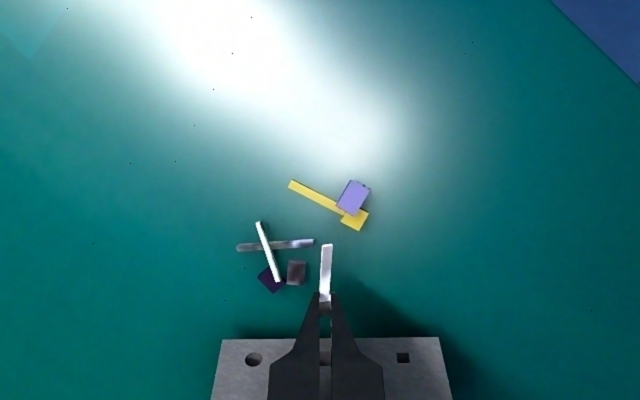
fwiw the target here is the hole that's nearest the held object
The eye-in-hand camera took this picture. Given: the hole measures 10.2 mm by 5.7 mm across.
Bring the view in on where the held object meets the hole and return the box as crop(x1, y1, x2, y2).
crop(220, 210, 400, 390)
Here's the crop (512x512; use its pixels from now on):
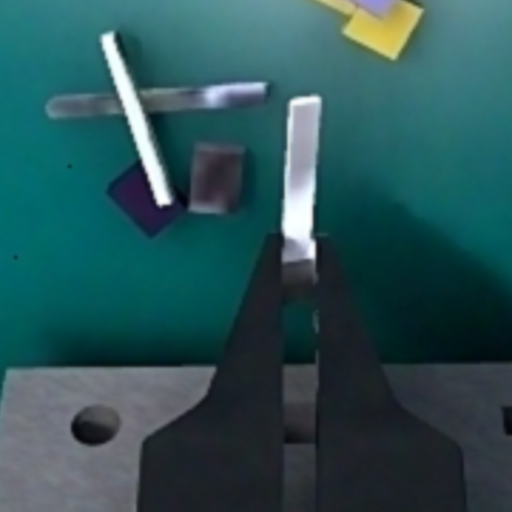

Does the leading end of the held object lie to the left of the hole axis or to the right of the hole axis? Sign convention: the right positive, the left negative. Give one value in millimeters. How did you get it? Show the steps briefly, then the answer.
Leading end at (294, 295), hole at (307, 422)
Gap along the axis ≈ 12.0 mm
Pushed straight in, it lands at (296, 367)
Its miss has a component of 9.9 px to the left
Scale that way ≈ 8.71 px/mm
Offset = 9.9 / 8.71 = 1.1 mm
=> -1.1

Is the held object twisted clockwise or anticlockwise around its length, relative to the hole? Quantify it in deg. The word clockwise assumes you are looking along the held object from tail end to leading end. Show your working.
Across its leading end, its midline runs from (264, 301) to (324, 290)
Matched to the hole, that would run from (263, 294) to (325, 296)
So it's rolled about 16° anticlockwise
=> 16° anticlockwise

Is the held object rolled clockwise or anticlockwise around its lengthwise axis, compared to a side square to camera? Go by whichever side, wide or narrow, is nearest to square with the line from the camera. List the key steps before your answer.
Across its leading end, its midline runs from (264, 301) to (324, 290)
Square to the camera, that would run from (263, 293) to (325, 298)
So it's rolled about 19° anticlockwise
=> Anticlockwise

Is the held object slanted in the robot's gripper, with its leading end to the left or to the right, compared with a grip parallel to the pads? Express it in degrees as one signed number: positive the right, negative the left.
-3

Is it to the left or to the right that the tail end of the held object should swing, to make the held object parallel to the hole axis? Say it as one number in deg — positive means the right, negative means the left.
-4

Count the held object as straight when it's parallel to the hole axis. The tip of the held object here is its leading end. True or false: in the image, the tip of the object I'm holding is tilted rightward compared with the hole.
False

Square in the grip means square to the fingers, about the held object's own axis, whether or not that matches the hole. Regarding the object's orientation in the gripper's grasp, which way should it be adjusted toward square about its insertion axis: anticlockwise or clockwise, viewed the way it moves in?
Clockwise

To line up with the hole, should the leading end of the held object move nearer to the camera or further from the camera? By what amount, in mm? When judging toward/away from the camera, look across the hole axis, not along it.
8.0 mm nearer

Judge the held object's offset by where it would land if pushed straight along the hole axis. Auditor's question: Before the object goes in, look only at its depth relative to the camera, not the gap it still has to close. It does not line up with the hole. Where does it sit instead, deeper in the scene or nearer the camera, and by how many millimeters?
Deeper in the scene, 8.0 mm

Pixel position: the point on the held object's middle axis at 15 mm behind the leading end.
(301, 198)
